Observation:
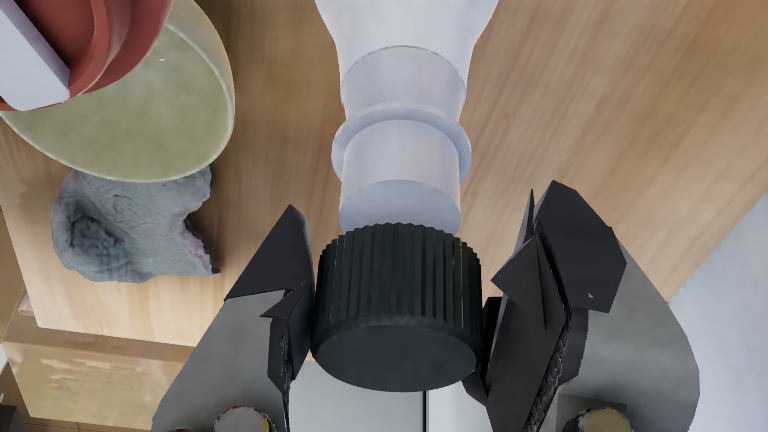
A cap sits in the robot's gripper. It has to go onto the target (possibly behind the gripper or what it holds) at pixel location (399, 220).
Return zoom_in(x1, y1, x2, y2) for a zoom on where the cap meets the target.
zoom_in(130, 32, 530, 432)
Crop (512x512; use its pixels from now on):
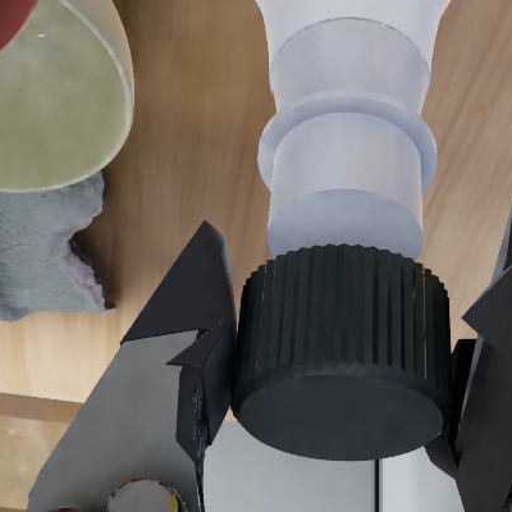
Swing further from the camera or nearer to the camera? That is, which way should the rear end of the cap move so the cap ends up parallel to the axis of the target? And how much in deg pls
Nearer, 4°
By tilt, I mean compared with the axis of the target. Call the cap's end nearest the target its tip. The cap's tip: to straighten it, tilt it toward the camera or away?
Away, by 4°.
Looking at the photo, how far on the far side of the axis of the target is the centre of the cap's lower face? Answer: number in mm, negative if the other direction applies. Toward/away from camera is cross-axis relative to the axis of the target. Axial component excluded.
-5
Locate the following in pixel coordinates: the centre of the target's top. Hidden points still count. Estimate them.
[344, 241]
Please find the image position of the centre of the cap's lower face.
[344, 302]
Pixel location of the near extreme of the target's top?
[346, 188]
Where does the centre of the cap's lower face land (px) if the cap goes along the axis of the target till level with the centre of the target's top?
[347, 221]
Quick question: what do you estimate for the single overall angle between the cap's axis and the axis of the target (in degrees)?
4°
